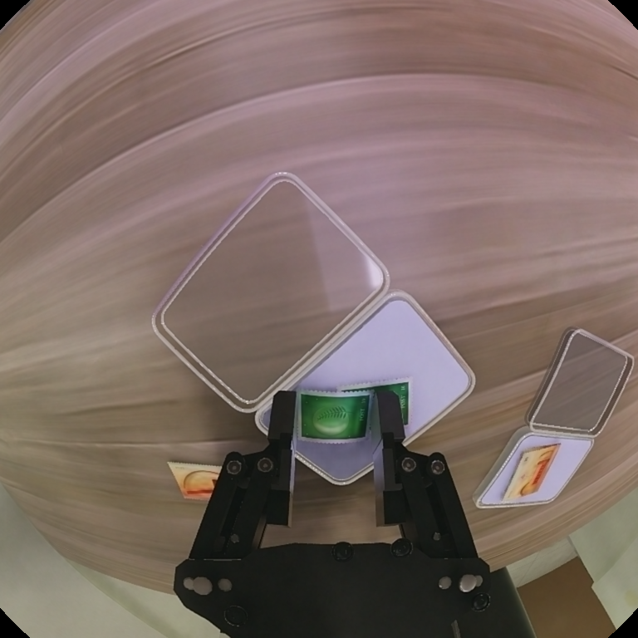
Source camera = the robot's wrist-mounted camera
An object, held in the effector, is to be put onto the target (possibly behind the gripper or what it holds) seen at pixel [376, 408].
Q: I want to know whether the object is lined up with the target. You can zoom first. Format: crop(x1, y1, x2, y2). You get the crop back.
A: crop(240, 280, 510, 550)
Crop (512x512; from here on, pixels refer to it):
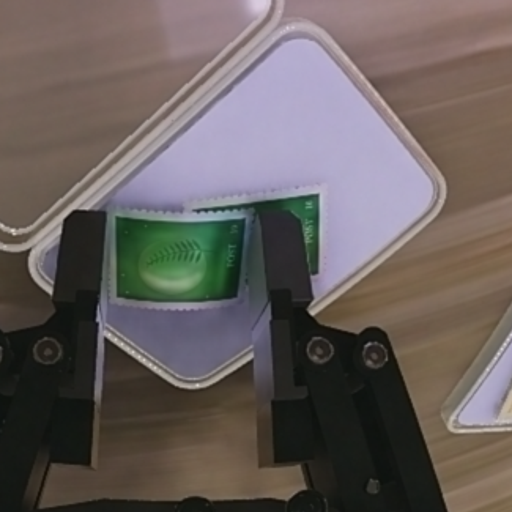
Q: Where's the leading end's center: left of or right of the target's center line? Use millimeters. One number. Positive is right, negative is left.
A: -17
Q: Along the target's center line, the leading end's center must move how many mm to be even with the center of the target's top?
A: 0 mm
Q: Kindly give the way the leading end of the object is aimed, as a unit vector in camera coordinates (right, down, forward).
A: [0.02, -0.26, 0.97]
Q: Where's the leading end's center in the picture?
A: (178, 258)
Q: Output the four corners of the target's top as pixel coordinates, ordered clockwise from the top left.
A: (181, 201), (328, 183), (325, 281), (192, 298)
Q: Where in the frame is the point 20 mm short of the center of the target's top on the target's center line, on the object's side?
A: (274, 302)
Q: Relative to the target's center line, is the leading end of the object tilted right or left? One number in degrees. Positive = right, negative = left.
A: 0
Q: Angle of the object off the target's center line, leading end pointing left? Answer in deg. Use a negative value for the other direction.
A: 0
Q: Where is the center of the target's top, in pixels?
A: (258, 244)
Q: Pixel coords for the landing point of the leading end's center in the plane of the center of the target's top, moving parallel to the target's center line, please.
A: (178, 257)
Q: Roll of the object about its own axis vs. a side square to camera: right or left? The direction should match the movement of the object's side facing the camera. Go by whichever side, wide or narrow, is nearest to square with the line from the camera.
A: right
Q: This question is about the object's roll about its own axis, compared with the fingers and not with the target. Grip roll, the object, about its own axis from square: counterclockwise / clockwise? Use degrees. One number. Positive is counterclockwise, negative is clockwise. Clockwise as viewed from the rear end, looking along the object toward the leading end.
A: 0
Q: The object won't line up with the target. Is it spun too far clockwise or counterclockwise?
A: It's spun 8° too far clockwise.
